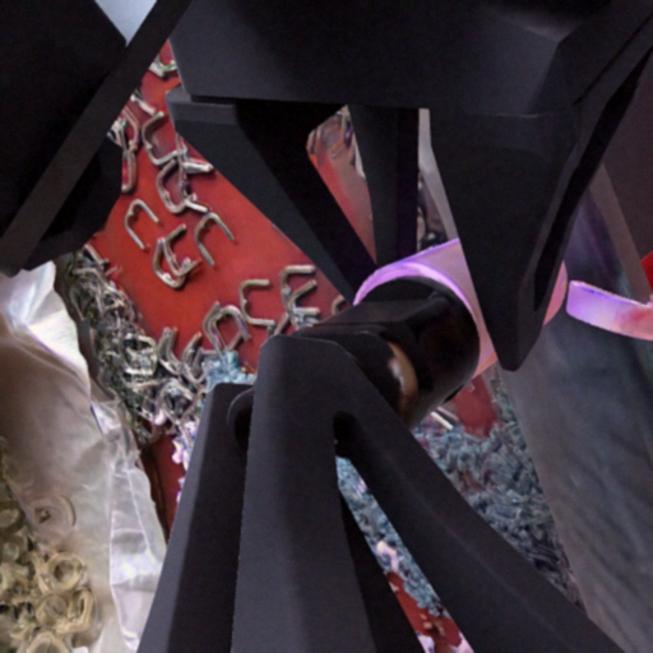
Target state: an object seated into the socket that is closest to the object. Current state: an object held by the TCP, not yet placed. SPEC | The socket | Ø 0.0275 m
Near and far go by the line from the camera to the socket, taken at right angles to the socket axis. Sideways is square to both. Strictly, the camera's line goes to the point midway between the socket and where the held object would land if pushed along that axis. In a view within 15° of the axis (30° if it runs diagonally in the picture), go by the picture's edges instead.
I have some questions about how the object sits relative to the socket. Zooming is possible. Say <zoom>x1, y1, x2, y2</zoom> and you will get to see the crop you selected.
<zoom>350, 170, 600, 420</zoom>
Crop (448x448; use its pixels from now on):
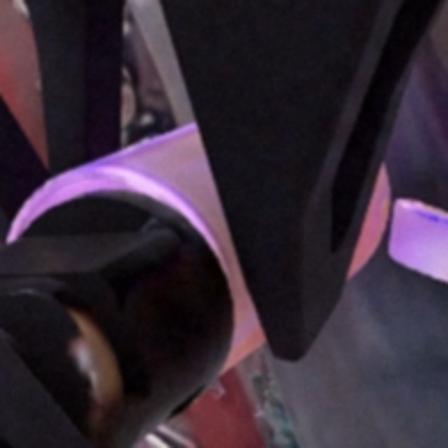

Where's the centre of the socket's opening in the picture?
(107, 295)

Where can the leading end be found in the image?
(126, 302)

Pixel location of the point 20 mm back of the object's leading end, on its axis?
(38, 357)

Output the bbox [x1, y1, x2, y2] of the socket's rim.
[10, 182, 214, 406]

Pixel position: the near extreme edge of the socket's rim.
(197, 245)

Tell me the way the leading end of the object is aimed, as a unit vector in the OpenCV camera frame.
[0.56, -0.27, 0.79]

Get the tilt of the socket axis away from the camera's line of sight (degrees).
33.6°

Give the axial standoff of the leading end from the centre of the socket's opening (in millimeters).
3.7 mm

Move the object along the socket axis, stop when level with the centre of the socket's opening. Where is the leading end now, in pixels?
(141, 294)

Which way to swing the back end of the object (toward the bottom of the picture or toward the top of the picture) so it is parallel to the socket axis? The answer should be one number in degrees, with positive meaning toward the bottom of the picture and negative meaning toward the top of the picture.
-1.2

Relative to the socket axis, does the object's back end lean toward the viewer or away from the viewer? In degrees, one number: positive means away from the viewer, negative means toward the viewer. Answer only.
-0.8

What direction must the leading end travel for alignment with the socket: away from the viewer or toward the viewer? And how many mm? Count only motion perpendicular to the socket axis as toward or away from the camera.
Away, 4.2 mm

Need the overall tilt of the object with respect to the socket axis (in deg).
1.4°
